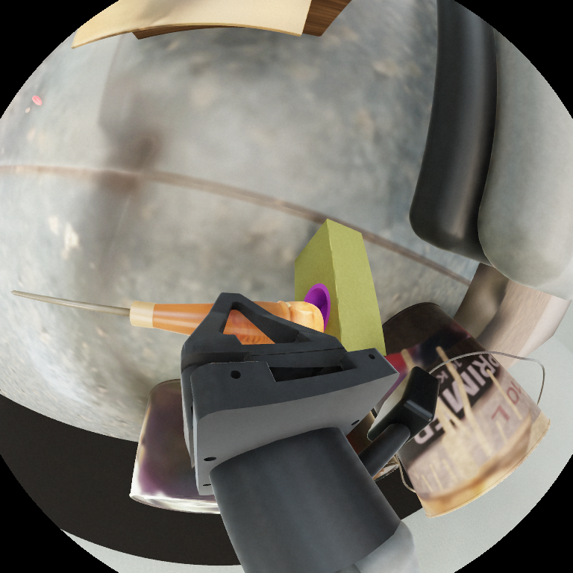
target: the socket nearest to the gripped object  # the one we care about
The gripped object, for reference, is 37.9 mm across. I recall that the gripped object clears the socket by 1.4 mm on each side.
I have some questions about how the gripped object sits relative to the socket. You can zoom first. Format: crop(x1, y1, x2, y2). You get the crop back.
crop(100, 150, 380, 430)
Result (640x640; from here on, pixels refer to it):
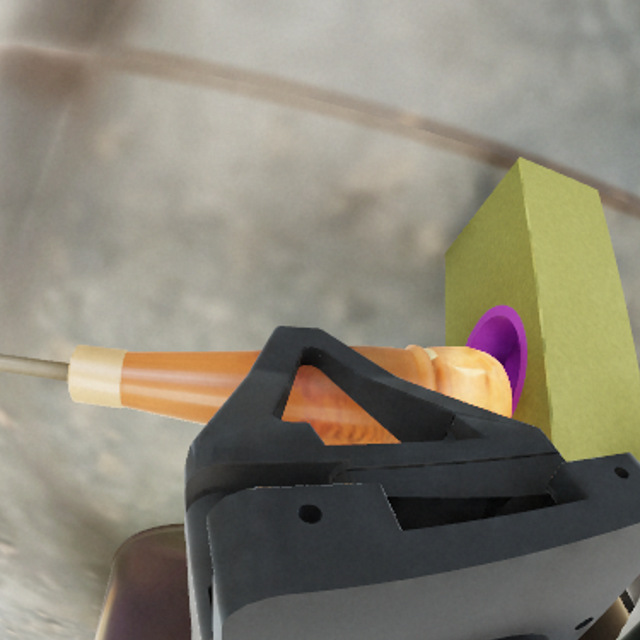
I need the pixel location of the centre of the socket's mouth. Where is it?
[487, 373]
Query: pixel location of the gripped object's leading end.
[489, 406]
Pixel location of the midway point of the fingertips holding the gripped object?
[288, 375]
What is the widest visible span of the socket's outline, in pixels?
119 px
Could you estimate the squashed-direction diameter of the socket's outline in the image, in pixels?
56 px
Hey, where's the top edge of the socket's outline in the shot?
[498, 315]
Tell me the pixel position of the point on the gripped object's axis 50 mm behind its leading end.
[339, 399]
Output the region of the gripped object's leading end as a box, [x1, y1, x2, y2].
[467, 357, 515, 455]
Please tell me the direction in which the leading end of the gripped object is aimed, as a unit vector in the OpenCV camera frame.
[0.92, 0.11, 0.37]
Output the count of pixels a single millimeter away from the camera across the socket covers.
1.4
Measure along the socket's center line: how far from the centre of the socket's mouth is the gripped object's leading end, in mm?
1.3 mm
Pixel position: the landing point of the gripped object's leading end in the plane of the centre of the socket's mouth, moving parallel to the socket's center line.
[492, 407]
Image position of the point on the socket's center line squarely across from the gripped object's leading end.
[484, 372]
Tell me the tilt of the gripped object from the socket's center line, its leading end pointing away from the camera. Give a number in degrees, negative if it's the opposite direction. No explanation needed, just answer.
+1
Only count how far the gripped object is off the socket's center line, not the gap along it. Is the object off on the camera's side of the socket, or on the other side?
the camera's side
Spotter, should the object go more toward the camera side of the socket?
No
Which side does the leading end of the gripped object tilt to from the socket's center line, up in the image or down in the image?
Up
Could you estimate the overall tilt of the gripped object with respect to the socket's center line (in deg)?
7°
